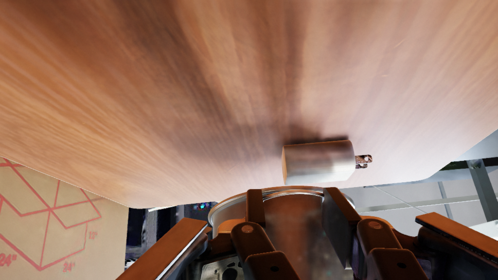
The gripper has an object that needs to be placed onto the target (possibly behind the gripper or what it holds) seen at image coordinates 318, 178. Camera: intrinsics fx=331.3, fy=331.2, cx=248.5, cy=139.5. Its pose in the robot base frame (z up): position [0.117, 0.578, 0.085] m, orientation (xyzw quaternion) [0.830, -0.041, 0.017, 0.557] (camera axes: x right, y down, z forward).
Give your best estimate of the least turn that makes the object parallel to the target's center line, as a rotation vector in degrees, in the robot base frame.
[9, 1, 0]
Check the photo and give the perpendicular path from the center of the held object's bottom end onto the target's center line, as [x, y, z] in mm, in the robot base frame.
[30.4, -10.2, 0.0]
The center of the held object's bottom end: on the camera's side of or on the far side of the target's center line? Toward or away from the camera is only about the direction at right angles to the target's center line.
camera's side
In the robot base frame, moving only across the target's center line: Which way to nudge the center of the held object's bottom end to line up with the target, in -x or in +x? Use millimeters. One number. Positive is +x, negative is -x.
30.4
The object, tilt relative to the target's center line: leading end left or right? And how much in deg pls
0°
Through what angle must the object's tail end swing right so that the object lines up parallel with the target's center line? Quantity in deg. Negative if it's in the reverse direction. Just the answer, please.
0
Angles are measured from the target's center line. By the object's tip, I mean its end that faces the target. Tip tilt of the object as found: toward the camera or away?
As found, the tip is tilted 9° away from the camera.
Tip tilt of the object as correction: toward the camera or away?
As correction, the tip should be tilted 9° toward the camera.
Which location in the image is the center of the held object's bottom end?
(280, 214)
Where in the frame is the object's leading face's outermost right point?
(356, 206)
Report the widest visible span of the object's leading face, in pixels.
147 px
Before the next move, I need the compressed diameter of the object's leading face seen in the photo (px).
48 px
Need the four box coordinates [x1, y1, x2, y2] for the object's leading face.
[208, 184, 354, 234]
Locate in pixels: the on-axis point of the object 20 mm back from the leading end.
(283, 244)
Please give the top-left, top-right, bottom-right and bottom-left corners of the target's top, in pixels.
(286, 175), (356, 169), (346, 181), (284, 186)
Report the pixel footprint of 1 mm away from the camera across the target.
0.4
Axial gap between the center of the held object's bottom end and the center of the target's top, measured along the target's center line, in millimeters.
24.5 mm
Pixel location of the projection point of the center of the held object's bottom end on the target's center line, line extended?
(323, 212)
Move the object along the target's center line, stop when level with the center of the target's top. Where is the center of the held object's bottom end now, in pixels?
(276, 178)
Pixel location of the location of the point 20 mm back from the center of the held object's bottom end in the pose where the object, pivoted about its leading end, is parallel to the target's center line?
(283, 245)
